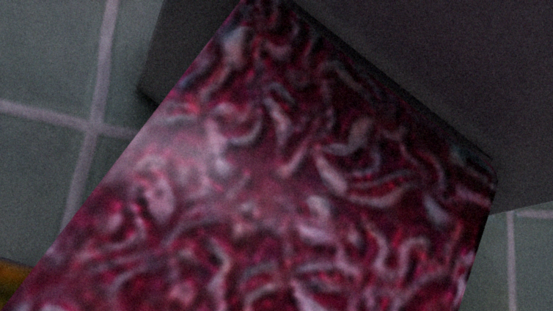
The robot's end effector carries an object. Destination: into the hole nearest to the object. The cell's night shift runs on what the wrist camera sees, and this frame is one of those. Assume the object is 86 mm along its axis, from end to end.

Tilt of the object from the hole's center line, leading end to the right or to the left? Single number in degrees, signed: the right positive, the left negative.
-1
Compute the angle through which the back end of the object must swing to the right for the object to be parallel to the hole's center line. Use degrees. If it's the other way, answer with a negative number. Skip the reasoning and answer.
-1
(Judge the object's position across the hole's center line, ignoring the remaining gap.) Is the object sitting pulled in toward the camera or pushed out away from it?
Pulled in toward the camera, 2 mm.
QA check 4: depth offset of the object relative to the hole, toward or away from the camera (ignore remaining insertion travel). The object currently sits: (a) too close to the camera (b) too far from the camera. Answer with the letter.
a
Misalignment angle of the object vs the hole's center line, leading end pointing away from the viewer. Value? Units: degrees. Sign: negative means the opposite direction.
1
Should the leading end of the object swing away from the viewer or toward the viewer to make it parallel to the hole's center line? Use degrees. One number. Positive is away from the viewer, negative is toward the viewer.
-1
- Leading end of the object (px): (383, 83)
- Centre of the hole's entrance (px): (375, 71)
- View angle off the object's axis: 50°
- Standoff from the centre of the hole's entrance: 3 mm
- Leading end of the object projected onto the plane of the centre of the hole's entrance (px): (389, 71)
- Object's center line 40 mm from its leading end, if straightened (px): (280, 281)
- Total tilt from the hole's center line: 1°
